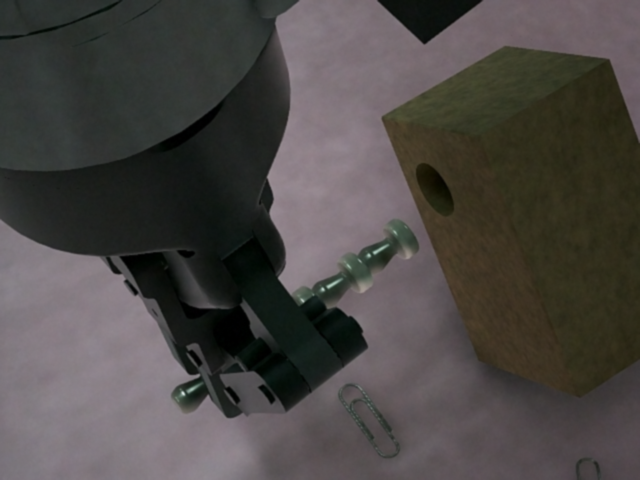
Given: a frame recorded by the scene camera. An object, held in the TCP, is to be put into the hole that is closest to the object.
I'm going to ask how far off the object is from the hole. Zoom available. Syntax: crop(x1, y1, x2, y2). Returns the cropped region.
crop(260, 90, 540, 370)
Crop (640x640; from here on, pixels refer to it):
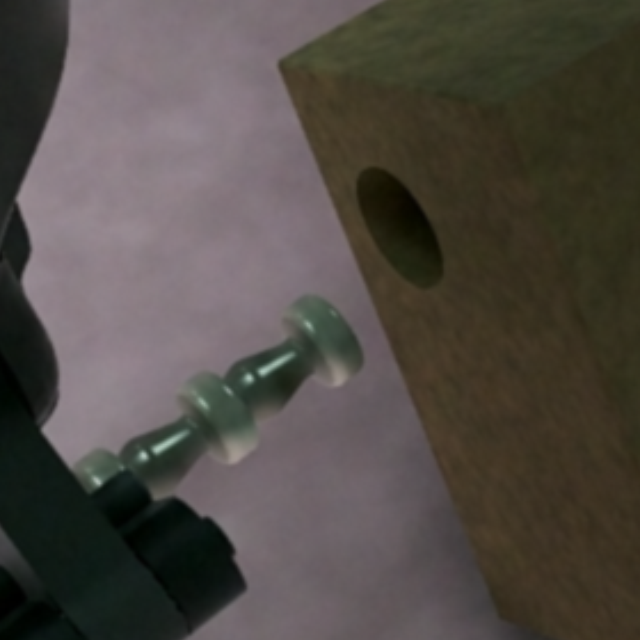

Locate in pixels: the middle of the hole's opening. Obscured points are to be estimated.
(399, 228)

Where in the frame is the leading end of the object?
(338, 328)

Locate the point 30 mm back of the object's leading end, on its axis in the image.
(146, 470)

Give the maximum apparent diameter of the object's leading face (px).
94 px

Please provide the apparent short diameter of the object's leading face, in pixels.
26 px

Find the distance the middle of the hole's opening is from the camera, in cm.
61.6 cm

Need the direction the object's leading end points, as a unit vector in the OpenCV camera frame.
[0.78, -0.57, 0.24]

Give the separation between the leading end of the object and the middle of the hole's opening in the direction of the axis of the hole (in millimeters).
13.7 mm

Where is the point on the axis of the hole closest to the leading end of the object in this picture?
(311, 280)

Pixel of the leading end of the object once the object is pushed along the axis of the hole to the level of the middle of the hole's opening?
(426, 275)

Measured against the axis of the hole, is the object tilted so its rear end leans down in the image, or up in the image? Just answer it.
Down

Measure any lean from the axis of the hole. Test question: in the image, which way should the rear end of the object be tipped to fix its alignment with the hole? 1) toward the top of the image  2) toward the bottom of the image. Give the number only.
1

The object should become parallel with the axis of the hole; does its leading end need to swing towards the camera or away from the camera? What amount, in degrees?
Away, 6 degrees

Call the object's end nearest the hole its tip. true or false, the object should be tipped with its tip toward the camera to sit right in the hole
false

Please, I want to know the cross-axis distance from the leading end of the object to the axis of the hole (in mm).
6.7 mm
